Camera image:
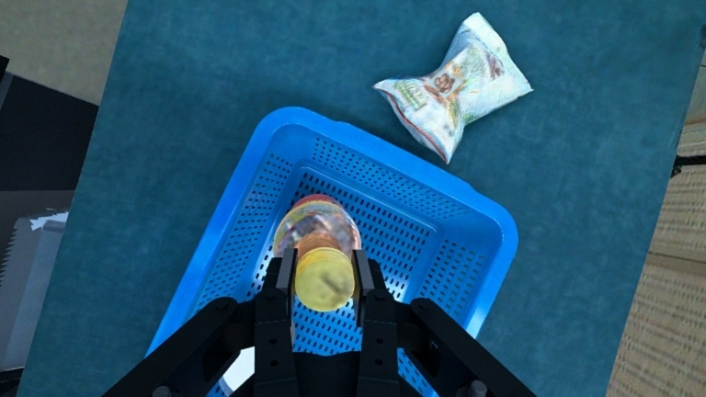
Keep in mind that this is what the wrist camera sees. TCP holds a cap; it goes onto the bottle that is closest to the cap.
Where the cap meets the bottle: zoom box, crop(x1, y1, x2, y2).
crop(280, 210, 390, 320)
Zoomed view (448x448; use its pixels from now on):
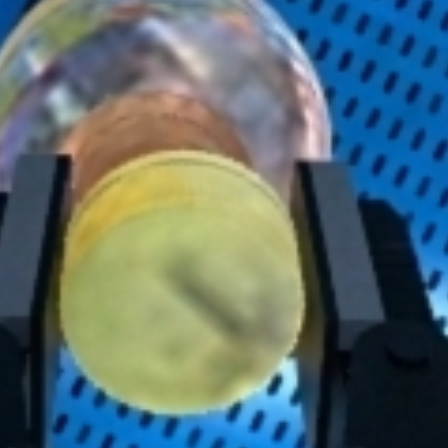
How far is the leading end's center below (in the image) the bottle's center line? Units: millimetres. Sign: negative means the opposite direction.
+2
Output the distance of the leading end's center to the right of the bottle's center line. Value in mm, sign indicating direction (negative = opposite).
+4
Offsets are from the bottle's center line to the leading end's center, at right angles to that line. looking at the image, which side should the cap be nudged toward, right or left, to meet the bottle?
left
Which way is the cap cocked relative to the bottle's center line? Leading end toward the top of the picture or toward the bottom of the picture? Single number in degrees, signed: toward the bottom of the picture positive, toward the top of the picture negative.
-13.6
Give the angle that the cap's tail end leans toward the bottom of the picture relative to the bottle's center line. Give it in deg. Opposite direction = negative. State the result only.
+13.6
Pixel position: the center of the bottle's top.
(151, 213)
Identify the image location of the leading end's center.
(181, 257)
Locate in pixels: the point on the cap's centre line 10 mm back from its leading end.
(181, 295)
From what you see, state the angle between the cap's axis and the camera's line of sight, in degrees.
27.5°
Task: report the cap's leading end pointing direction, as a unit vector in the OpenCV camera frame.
[-0.08, -0.26, 0.96]
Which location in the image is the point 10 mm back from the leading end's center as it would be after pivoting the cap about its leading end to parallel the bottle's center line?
(181, 277)
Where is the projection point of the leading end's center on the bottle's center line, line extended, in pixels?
(149, 245)
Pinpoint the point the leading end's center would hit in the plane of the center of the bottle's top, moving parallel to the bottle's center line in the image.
(180, 225)
